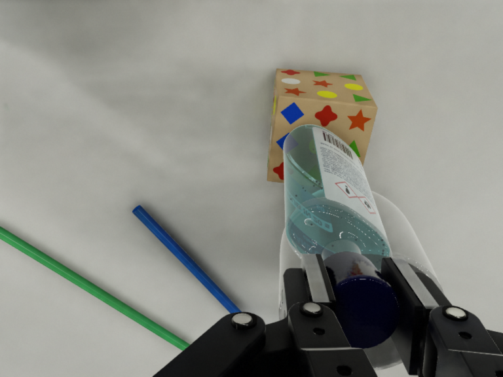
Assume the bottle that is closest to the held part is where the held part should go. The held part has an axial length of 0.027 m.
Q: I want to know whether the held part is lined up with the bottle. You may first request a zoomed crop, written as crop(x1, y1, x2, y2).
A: crop(240, 177, 440, 377)
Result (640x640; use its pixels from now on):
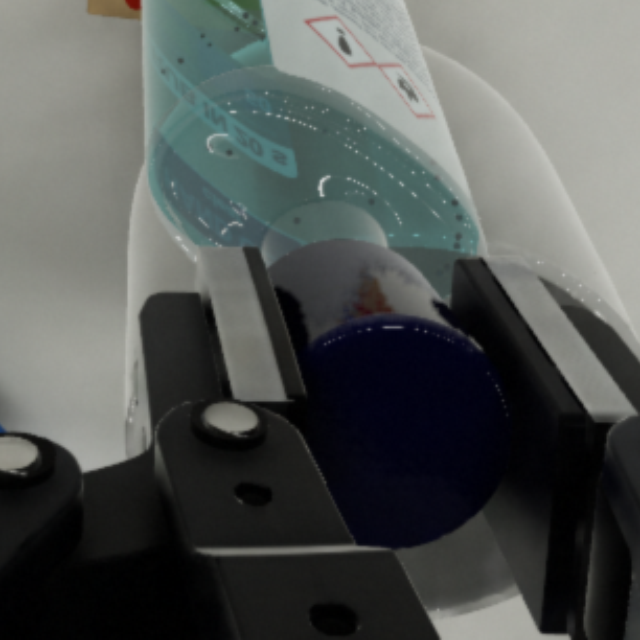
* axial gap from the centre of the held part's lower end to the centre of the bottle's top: 1.6 cm
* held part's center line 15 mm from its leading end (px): (366, 390)
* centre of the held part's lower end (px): (338, 337)
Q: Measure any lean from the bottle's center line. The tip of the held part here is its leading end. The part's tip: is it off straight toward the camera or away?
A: Away, by 19°.
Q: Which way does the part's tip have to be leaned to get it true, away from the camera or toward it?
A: Toward
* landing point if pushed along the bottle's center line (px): (321, 250)
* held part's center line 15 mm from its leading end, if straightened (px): (357, 432)
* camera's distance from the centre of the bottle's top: 18.9 cm
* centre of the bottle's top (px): (325, 251)
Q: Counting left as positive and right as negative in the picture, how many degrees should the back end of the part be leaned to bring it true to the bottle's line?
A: 7°
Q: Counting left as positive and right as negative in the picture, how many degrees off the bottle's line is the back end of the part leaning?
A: -7°
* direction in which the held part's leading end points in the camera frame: [0.01, -0.17, 0.99]
